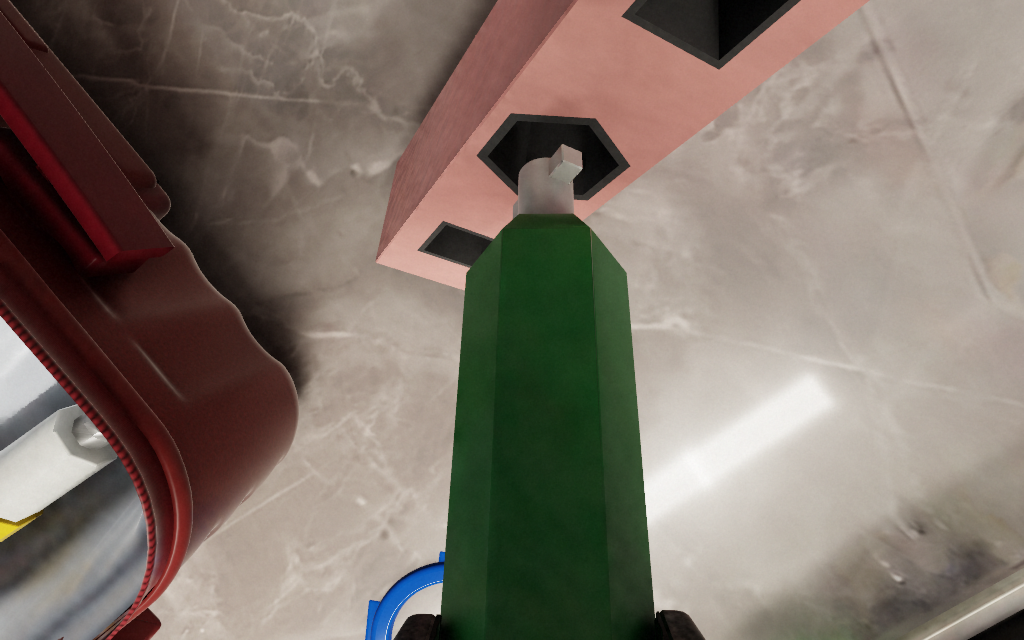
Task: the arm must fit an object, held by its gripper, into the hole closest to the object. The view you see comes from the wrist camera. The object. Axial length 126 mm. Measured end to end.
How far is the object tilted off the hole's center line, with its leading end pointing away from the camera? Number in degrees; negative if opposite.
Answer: 9
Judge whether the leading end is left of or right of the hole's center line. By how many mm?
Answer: 1.2 mm left
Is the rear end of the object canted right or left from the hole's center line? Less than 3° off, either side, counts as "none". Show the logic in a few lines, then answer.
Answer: Leading end at [545, 176]
50 mm back along its center line: [546, 379]
If it were straight, that would be at [520, 393]
The difference has a component of 23.2 px right
At about 5.35 px/mm, that's 23.2 / 5.35 = 4.3 mm
Its rear end leans asin(4.3 / 50) = 5° that way, so its leading end points left
Final answer: Right
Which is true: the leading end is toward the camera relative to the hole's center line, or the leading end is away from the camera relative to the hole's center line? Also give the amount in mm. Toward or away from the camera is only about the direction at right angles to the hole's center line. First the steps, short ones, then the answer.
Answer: Leading end at [545, 176], hole at [552, 160]
Gap along the axis ≈ 12.1 mm
Pushed straight in, it lands at [550, 132]
Its miss has a component of 28.0 px toward the camera
Scale that way ≈ 2.66 px/mm
Offset = 28.0 / 2.66 = 10.5 mm
Final answer: 10.5 mm toward
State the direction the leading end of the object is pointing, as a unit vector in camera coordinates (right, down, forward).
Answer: [0.02, -0.85, 0.52]
